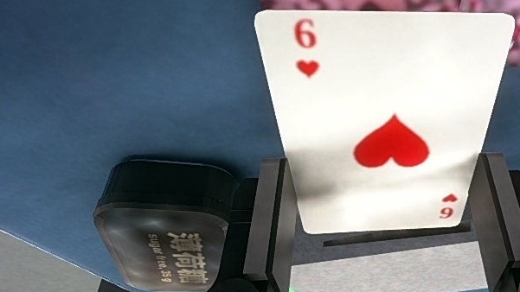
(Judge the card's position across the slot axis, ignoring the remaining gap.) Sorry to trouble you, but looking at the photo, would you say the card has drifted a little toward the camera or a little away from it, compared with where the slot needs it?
toward
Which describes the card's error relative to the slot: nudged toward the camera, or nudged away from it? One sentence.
It's nudged toward the camera.
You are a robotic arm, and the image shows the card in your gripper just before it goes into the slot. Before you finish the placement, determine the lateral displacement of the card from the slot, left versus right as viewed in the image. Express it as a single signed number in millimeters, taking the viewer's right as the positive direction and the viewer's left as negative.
-4.6 mm
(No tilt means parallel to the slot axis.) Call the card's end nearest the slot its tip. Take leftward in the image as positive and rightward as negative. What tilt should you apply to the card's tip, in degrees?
-9°
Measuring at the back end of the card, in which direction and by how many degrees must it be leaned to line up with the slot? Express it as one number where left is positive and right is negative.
+9°
